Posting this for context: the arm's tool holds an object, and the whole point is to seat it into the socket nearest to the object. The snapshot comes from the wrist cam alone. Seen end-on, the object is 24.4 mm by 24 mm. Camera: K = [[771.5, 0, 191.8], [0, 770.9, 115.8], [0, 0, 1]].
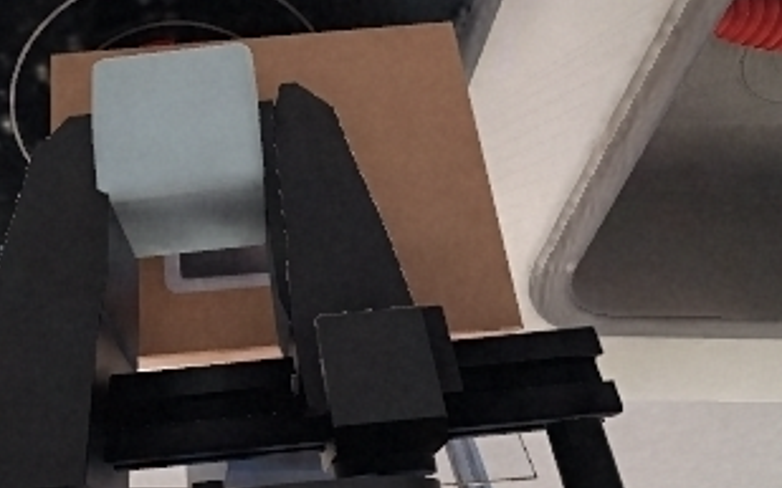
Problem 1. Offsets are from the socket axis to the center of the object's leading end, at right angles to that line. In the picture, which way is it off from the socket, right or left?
left

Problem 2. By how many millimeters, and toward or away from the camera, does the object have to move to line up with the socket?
4 mm away from the camera.

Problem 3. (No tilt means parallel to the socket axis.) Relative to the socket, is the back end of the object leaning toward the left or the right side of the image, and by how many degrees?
Toward the left side, 4 degrees

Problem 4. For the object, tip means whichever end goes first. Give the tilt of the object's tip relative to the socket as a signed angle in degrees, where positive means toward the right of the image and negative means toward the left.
+4°

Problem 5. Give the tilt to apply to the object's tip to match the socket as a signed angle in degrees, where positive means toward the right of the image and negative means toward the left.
-4°

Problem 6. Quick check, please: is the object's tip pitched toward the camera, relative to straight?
Yes
